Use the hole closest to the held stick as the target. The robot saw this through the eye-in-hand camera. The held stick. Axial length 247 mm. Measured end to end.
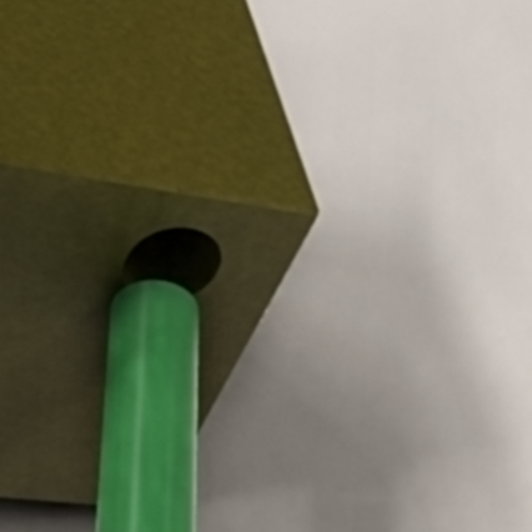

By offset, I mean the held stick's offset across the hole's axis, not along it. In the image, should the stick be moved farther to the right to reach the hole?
Yes
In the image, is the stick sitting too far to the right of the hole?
No
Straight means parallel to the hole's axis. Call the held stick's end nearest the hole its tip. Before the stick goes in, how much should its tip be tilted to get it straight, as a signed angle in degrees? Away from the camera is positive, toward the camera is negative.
-1.6°
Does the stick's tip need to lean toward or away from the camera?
It needs to lean toward the camera.
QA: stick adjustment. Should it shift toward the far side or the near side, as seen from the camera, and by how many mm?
Near side, 4 mm
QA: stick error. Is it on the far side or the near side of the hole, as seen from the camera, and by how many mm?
Far side, 4 mm
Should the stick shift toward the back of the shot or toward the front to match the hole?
Toward the front
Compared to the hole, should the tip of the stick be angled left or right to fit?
Left.
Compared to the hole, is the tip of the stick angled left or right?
Right.
